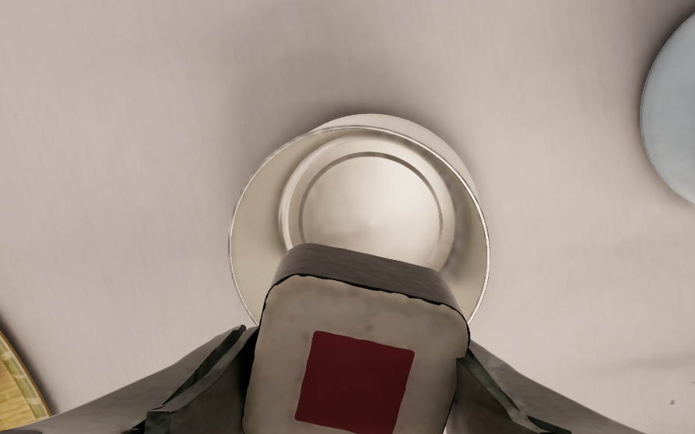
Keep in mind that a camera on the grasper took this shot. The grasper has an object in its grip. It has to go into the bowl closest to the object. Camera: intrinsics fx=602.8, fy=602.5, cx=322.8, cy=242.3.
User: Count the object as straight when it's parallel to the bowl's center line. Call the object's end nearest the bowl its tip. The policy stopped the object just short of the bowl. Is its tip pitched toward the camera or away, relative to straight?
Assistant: Its tip is pitched away from the camera.

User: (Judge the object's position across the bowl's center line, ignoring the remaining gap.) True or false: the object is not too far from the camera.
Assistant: True

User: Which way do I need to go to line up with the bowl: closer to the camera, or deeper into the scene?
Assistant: Deeper into the scene.

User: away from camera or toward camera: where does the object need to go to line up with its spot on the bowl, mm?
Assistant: away from camera, 21 mm

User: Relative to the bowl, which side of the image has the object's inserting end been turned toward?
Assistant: Left

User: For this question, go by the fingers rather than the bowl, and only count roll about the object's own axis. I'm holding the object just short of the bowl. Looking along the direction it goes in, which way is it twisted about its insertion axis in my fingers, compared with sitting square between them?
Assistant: Clockwise

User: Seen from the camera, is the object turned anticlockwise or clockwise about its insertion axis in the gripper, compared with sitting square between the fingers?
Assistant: Clockwise

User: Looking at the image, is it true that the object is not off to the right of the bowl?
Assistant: No
